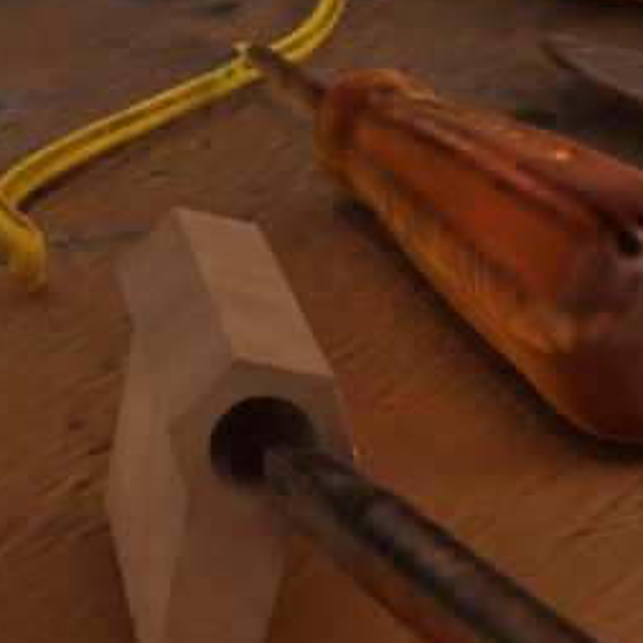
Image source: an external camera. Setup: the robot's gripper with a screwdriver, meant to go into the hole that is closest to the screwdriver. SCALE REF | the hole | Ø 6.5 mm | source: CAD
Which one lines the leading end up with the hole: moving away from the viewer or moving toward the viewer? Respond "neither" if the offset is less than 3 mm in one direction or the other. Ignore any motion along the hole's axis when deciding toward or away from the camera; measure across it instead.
neither
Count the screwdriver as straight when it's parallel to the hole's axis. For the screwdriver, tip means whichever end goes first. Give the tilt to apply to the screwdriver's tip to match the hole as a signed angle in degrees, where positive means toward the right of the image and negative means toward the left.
+12.5°
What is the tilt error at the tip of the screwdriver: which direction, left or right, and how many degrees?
Left, 12.5°
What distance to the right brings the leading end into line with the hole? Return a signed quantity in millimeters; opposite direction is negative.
0
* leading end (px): [271, 455]
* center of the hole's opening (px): [264, 448]
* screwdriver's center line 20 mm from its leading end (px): [399, 555]
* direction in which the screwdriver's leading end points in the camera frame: [-0.40, -0.30, 0.87]
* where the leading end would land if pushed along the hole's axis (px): [269, 450]
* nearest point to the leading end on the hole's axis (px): [266, 453]
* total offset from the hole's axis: 0 mm
